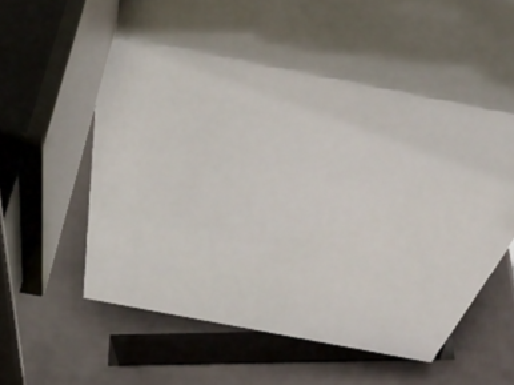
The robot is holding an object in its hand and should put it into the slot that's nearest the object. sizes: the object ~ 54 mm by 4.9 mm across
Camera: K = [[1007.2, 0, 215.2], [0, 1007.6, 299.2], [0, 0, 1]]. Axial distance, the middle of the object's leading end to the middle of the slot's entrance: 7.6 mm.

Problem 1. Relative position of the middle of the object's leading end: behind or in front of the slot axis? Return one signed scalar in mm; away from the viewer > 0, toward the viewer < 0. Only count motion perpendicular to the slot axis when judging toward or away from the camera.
1.4
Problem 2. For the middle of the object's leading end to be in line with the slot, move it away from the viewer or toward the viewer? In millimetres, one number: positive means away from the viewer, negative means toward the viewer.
-1.4
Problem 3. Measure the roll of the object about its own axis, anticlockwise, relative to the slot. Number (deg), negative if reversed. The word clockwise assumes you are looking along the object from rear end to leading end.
-8
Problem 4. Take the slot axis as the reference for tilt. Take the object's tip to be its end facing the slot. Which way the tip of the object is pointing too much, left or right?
It points too much to the left.
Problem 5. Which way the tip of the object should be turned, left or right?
It should be turned to the right.
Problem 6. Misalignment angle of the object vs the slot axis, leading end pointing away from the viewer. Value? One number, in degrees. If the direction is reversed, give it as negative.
-5
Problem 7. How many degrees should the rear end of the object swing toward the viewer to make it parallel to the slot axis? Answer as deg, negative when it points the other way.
5
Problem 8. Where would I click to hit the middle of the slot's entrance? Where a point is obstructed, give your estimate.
[279, 347]
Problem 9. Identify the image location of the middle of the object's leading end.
[260, 317]
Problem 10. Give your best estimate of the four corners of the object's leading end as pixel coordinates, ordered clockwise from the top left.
[89, 272], [431, 335], [430, 362], [83, 298]
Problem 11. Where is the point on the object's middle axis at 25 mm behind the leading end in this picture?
[294, 220]
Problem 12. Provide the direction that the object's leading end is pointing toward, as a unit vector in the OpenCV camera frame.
[-0.14, 0.53, 0.84]
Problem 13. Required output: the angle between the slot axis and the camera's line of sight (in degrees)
25
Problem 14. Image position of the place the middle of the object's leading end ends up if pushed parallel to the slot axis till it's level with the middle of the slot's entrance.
[260, 338]
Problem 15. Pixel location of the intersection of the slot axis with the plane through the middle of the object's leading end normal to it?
[280, 325]
